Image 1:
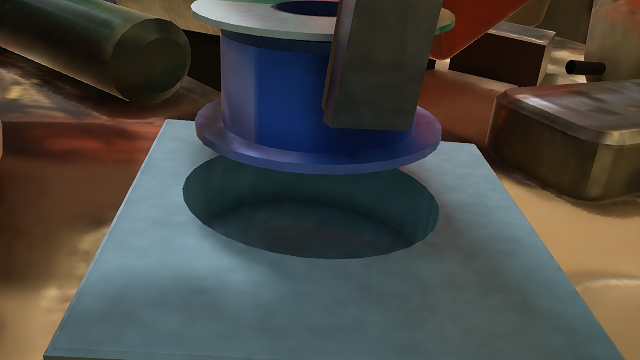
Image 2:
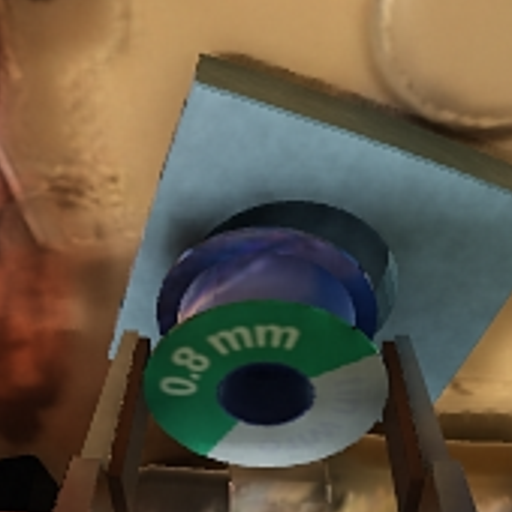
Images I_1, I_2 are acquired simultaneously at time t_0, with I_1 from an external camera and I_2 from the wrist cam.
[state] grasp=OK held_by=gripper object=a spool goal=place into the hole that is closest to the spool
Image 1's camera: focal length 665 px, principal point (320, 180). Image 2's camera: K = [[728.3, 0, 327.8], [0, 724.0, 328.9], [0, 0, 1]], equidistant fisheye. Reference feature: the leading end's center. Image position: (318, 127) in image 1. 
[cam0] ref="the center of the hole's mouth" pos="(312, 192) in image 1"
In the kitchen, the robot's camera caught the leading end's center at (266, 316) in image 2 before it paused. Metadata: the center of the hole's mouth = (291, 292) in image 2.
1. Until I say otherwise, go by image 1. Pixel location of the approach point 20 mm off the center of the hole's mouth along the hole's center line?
(321, 110)

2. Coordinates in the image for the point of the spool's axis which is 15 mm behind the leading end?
(321, 63)

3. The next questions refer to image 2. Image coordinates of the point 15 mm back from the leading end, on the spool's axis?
(266, 358)

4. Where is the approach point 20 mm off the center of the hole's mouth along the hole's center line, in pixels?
(295, 341)

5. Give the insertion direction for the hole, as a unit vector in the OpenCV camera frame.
[-0.08, -0.65, 0.76]

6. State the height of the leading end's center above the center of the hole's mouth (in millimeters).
13.4

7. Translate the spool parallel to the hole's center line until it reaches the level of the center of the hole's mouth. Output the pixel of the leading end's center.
(265, 284)

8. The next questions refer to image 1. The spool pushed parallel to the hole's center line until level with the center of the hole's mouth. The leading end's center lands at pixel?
(313, 179)

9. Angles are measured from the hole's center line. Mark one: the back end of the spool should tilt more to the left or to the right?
right

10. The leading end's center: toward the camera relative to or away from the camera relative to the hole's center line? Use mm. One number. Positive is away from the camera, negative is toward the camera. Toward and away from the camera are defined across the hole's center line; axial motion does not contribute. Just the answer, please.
+7.6
